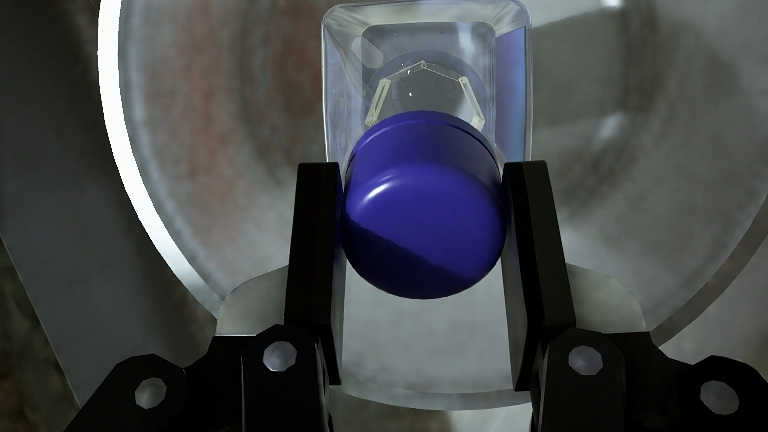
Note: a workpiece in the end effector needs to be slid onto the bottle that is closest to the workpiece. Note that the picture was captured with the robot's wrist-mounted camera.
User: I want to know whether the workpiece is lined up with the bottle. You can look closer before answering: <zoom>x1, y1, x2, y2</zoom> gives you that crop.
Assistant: <zoom>290, 10, 650, 370</zoom>
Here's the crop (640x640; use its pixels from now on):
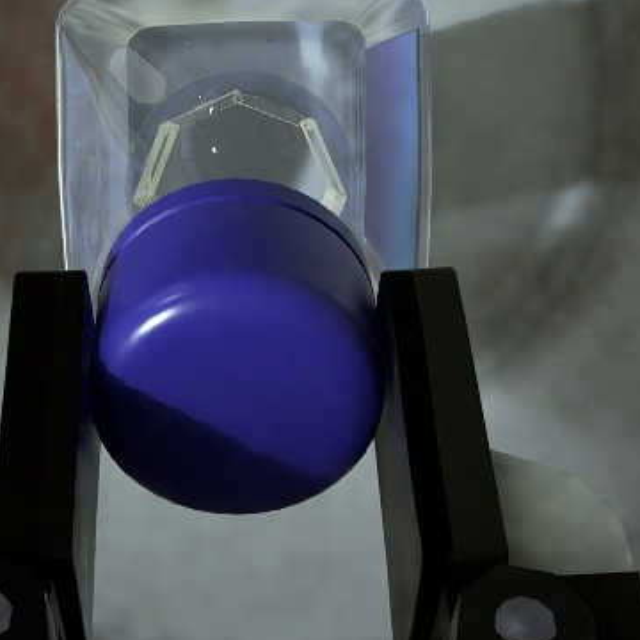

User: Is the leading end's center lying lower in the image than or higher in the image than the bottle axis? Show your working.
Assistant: Leading end at (235, 301), bottle at (238, 199)
Gap along the axis ≈ 11.0 mm
Pushed straight on, it lands at (236, 287)
Its miss has a component of 88.0 px down in the image
Scale that way ≈ 8.09 px/mm
Offset = 88.0 / 8.09 = 10.9 mm
So: lower

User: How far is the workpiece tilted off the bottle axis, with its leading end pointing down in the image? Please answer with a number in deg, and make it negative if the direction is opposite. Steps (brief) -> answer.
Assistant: Leading end at (235, 301)
20 mm back along its center line: (235, 403)
If it were straight, that would be at (232, 332)
The difference has a component of 73.5 px down in the image
At about 9.56 px/mm, that's 73.5 / 9.56 = 7.7 mm
Its back end leans asin(7.7 / 20) = 23° that way, so its leading end points up in the image
So: -23

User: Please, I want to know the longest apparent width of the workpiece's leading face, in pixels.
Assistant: 272 px

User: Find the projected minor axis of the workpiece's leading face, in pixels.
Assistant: 231 px

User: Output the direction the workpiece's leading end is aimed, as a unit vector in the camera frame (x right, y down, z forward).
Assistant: [0.04, -0.57, 0.82]

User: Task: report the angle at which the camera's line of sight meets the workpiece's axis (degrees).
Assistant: 32 deg

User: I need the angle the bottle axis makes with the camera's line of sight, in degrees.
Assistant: 5 deg

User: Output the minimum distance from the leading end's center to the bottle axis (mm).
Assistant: 10.9 mm
